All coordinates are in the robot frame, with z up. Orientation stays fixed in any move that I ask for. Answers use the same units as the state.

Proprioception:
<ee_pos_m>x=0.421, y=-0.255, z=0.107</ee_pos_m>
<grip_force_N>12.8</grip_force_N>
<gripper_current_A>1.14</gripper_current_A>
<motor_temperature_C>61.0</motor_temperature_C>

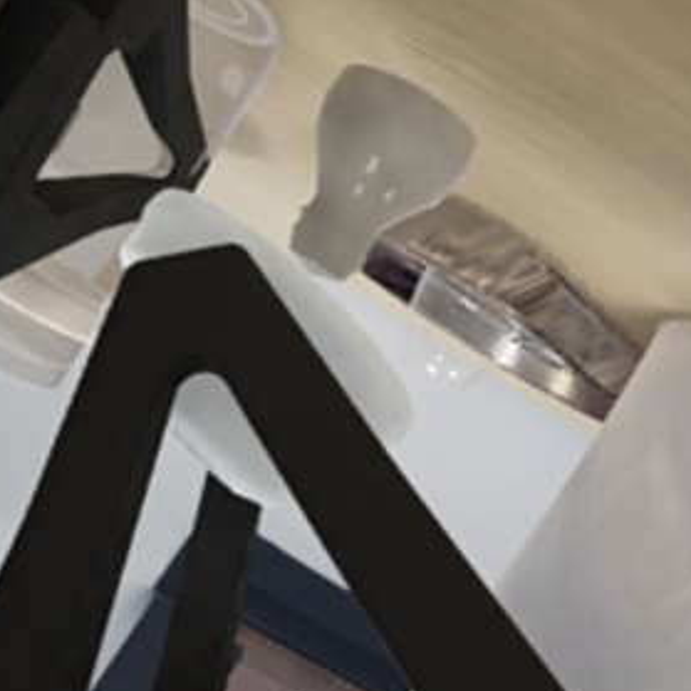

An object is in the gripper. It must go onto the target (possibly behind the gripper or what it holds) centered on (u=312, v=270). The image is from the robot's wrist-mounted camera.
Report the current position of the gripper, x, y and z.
x=0.421, y=-0.255, z=0.107
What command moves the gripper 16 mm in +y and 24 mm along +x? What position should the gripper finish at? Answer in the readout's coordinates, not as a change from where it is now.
x=0.445, y=-0.239, z=0.107
